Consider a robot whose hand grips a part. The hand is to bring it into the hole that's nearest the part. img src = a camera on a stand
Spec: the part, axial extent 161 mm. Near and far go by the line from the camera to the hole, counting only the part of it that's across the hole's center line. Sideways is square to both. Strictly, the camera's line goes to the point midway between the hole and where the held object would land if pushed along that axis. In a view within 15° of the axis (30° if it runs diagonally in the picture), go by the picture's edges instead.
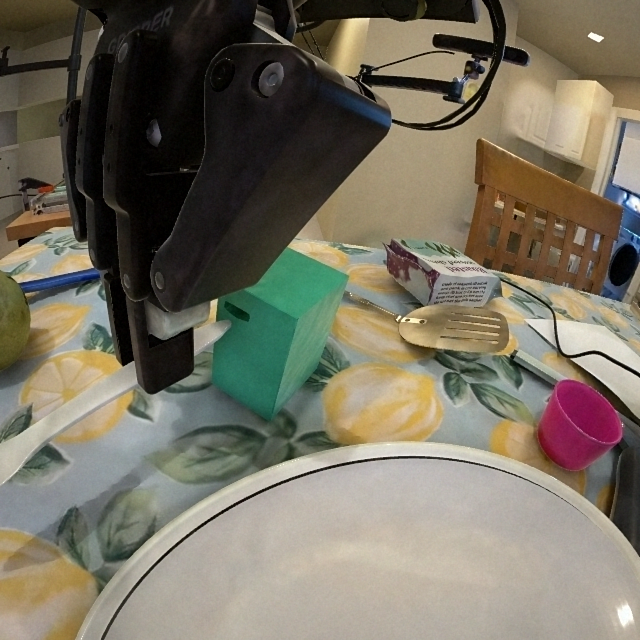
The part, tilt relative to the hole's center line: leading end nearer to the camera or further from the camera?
Nearer
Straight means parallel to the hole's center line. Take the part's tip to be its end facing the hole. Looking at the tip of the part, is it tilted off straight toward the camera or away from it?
Toward
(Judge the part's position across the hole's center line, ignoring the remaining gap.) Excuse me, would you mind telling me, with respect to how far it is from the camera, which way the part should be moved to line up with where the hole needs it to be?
Nearer the camera
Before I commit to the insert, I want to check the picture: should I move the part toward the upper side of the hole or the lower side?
Move it toward the upper side in the picture.
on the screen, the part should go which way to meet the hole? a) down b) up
b
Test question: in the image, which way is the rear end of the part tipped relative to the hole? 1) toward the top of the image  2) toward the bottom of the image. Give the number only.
1
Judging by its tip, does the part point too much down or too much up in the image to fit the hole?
down
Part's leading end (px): (229, 322)
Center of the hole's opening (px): (236, 312)
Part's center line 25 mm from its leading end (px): (186, 347)
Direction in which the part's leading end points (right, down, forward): [0.54, -0.39, 0.74]
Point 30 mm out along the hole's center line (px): (187, 343)
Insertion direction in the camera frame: [0.44, -0.42, 0.79]
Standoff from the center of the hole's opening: 1.7 mm
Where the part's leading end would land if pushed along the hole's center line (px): (232, 321)
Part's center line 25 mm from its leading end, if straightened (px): (190, 349)
